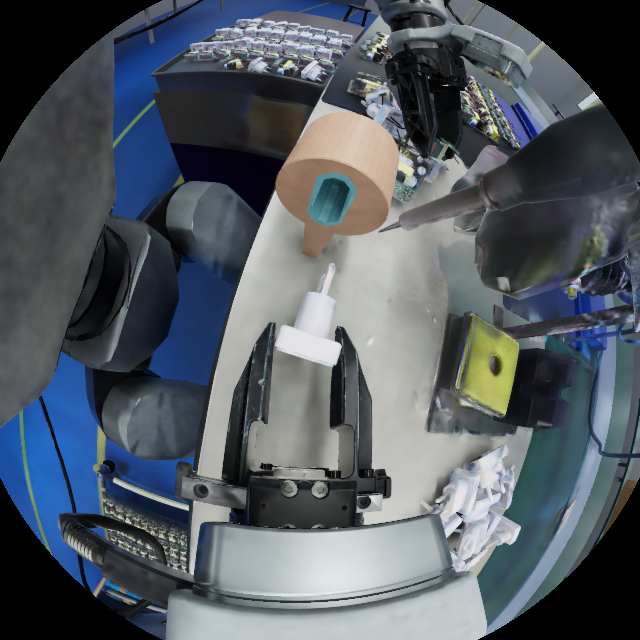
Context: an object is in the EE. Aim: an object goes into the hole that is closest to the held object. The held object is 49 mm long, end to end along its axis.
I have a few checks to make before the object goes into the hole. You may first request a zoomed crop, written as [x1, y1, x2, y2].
[190, 140, 470, 420]
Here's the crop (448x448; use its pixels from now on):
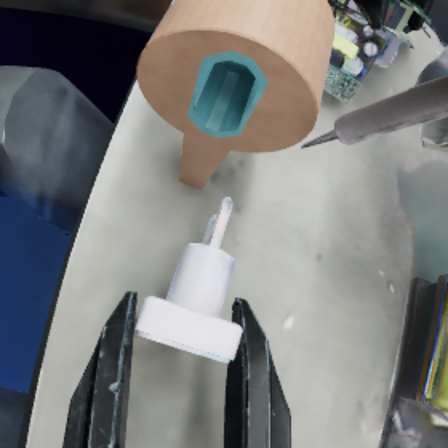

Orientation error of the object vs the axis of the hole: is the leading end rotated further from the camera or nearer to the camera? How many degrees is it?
nearer, 2°

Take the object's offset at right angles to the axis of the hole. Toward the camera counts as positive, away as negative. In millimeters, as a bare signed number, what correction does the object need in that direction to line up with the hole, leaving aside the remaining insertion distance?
24

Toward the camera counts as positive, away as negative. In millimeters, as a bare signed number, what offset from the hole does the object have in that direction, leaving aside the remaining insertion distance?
-24
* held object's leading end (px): (222, 207)
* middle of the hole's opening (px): (223, 100)
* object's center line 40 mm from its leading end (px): (185, 322)
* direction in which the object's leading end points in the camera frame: [0.30, -0.94, 0.17]
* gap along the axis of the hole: 24 mm
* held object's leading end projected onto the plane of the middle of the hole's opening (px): (241, 149)
